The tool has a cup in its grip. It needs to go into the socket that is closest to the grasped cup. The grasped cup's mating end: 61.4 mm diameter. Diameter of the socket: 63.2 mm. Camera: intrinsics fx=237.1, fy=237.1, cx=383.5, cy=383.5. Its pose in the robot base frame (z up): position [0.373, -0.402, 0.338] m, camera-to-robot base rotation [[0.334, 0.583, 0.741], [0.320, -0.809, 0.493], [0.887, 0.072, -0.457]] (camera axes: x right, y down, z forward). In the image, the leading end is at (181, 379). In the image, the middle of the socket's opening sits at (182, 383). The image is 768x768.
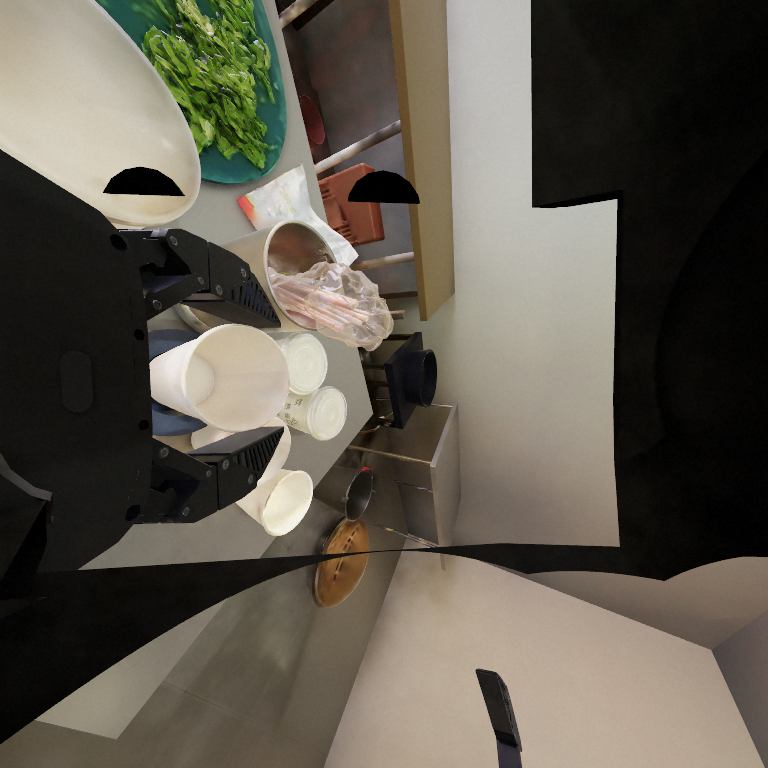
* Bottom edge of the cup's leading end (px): (175, 407)
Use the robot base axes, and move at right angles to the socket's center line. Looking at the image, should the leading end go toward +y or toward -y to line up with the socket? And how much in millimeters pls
0.9 mm -y
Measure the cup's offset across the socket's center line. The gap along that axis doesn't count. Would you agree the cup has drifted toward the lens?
Yes
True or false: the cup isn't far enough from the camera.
True
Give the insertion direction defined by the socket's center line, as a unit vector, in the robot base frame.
[0.00, 0.00, -1.00]
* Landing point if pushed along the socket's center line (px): (176, 378)
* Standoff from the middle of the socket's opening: 8.2 mm
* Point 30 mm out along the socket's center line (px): (198, 385)
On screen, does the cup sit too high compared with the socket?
Yes
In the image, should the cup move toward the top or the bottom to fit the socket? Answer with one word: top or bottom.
bottom
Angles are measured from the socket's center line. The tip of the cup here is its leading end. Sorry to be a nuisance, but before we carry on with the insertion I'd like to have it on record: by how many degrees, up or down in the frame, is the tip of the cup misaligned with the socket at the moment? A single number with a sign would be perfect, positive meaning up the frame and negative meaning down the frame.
-4°
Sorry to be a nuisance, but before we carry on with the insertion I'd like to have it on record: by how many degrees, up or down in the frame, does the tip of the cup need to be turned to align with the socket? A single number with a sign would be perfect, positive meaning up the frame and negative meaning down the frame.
+4°
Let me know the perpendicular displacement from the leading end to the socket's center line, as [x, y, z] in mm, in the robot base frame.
[6.0, -0.9, 0.0]
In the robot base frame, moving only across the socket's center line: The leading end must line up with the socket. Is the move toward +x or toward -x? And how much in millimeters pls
6.0 mm +x
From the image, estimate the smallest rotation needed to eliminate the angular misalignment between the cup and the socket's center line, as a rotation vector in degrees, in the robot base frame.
[3, 2, 0]
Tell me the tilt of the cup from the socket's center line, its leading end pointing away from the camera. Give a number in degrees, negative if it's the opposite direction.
1
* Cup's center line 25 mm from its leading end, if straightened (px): (195, 381)
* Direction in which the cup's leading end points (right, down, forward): [-0.89, 0.00, 0.46]
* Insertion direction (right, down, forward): [-0.89, -0.07, 0.46]
